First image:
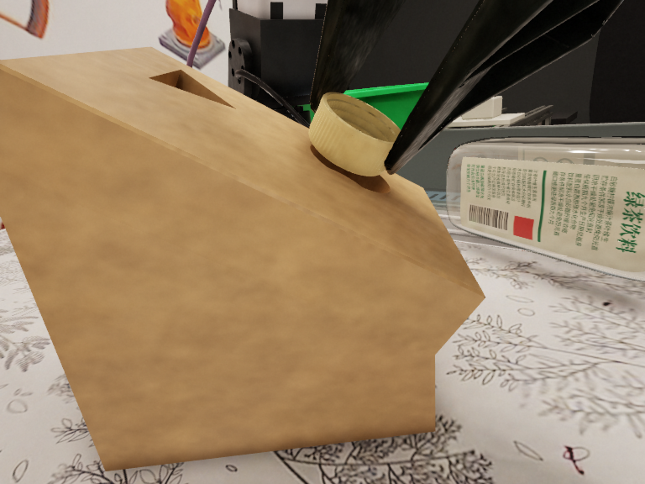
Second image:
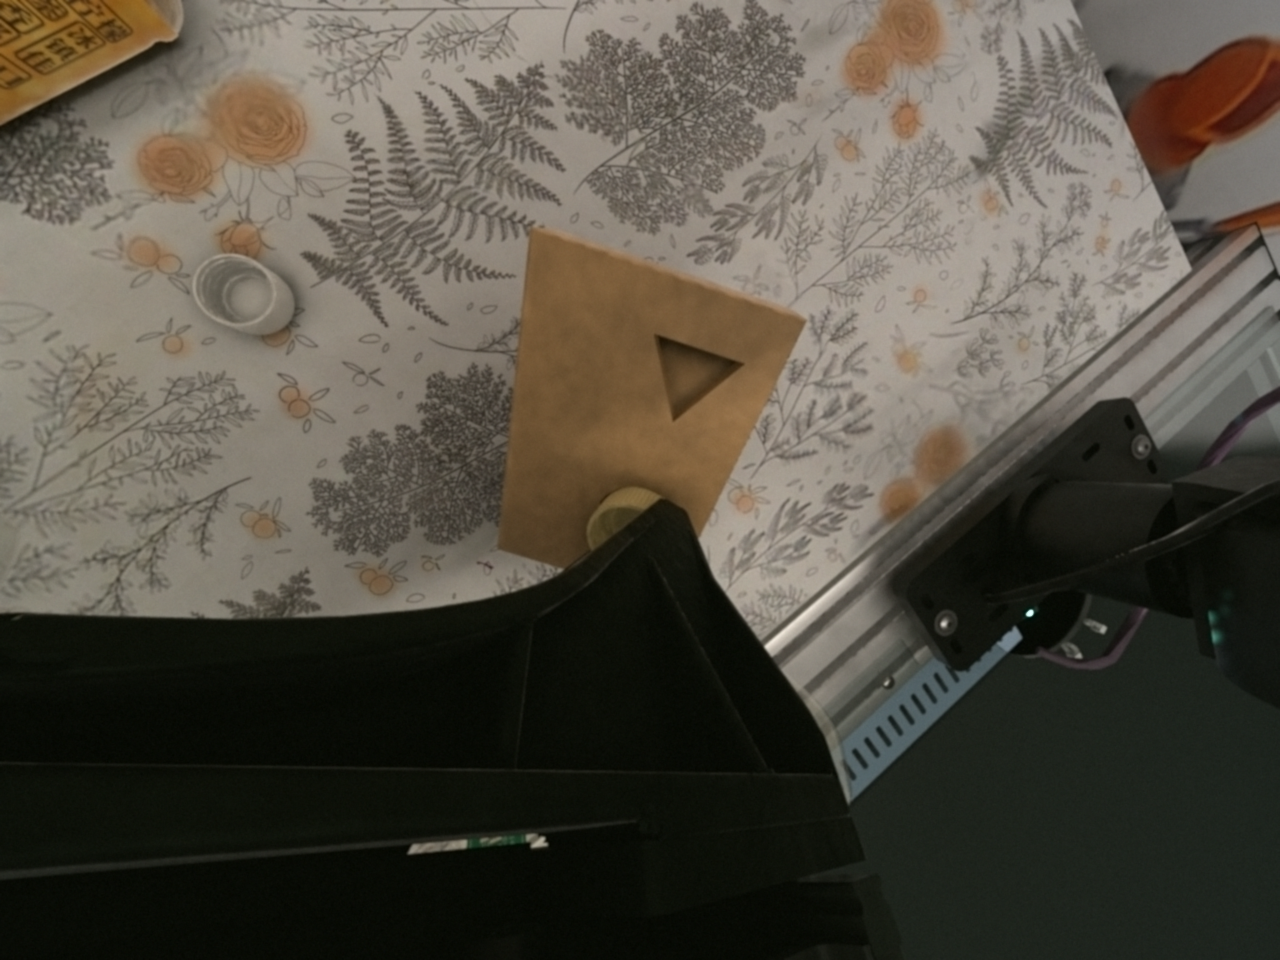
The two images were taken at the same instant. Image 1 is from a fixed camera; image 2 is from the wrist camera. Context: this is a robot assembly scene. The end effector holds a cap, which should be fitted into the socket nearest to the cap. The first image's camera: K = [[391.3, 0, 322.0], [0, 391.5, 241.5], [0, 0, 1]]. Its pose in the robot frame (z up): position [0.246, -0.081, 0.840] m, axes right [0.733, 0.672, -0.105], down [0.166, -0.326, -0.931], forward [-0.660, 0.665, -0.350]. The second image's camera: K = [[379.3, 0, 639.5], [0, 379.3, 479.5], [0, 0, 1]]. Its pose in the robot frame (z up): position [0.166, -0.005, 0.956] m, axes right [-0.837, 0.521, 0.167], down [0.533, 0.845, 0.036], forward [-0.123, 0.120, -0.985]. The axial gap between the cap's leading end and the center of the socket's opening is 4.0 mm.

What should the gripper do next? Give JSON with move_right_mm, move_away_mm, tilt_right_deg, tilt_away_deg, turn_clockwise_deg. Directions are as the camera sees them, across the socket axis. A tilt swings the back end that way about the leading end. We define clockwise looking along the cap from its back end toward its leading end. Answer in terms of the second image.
{"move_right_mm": -1.1, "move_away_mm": 4.1, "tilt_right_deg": 10, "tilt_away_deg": 3, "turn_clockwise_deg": 0}

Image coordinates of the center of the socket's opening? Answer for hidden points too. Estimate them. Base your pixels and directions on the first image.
(350, 167)

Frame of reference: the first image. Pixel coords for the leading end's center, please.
(346, 151)

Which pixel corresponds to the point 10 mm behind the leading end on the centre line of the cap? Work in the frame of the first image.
(359, 126)

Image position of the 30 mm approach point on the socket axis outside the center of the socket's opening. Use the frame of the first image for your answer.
(396, 86)

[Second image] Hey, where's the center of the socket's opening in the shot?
(636, 522)

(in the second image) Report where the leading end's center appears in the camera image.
(639, 521)

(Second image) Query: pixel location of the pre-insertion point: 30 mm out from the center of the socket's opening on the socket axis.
(623, 581)

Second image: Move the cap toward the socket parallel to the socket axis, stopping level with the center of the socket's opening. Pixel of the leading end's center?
(641, 514)

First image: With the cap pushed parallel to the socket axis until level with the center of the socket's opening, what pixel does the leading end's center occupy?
(340, 161)
